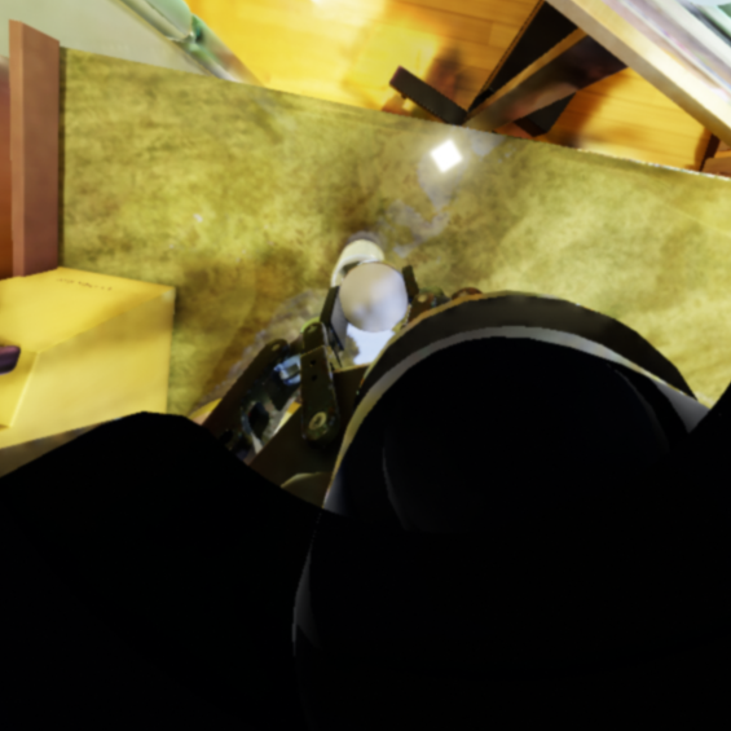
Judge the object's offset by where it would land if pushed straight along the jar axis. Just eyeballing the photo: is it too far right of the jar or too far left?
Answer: It's too far right.
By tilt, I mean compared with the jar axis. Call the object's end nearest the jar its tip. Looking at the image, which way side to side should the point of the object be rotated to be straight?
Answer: Left
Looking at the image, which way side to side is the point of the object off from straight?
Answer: Right
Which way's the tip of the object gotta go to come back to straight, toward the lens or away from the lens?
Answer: Toward
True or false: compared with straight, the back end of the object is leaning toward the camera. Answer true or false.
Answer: true
